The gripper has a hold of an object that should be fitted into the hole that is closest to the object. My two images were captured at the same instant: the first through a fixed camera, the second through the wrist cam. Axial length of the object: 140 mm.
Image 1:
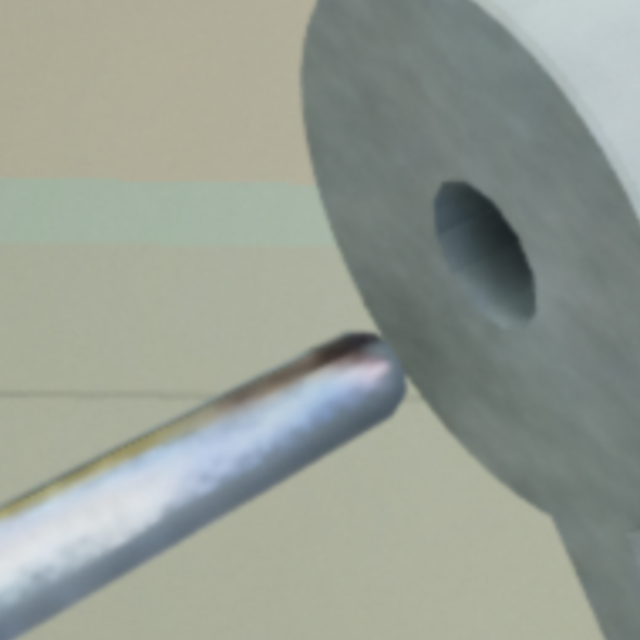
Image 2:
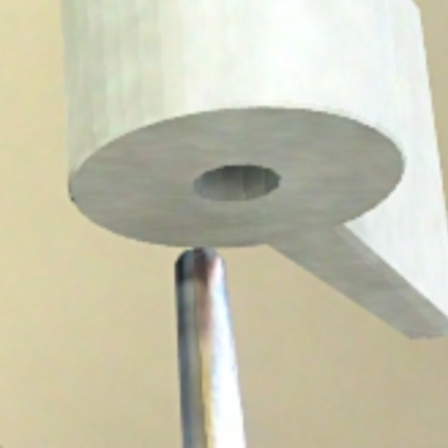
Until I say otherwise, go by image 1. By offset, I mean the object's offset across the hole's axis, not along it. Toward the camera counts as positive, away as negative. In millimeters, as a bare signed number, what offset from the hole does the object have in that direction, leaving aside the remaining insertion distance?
-10

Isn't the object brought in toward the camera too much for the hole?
No

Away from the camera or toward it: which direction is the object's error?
Away from the camera.

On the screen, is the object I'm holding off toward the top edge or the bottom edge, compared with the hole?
bottom

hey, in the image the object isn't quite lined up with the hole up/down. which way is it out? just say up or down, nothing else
down
